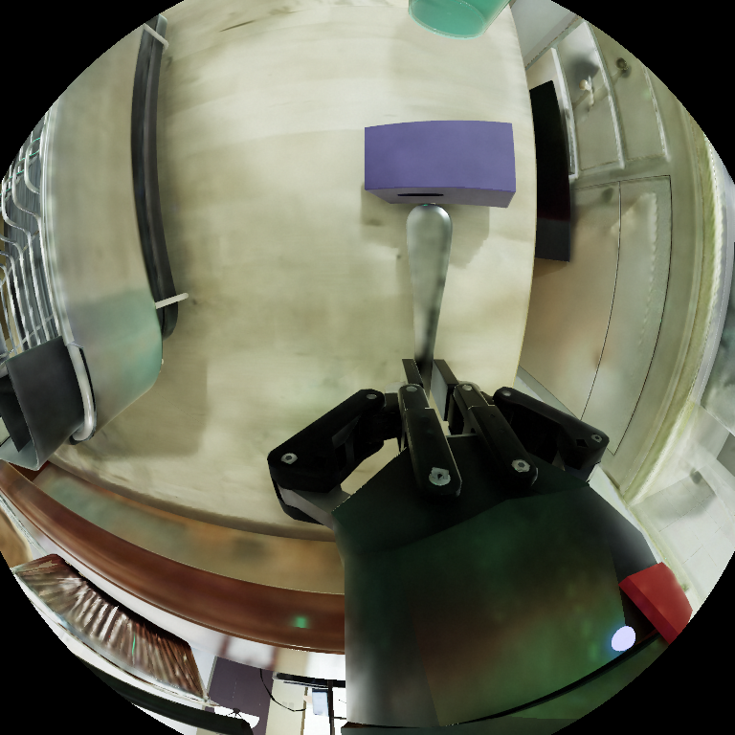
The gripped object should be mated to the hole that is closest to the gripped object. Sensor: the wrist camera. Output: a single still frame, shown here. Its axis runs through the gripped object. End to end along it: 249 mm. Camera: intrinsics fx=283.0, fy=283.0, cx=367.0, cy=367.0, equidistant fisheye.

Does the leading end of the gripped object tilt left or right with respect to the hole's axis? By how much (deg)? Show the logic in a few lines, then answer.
Leading end at (429, 203)
50 mm back along its center line: (427, 294)
If it were straight, that would be at (427, 294)
The difference has a component of 0.5 px right
At about 1.82 px/mm, that's 0.5 / 1.82 = 0.3 mm
Its back end leans asin(0.3 / 50) = 0° that way
Answer: 0 degrees
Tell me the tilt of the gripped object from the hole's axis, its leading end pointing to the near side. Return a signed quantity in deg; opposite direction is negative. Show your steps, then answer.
If it were straight, the gripped object would be seen about 79° from end-on
It's seen about 81° from end-on
Its back end leans 81 - 79 = 2° to the far side, so its leading end points to the near side
Answer: 2
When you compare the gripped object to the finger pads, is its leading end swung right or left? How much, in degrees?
0 degrees
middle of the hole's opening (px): (420, 194)
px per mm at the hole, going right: 1.8
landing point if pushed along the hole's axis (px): (429, 193)
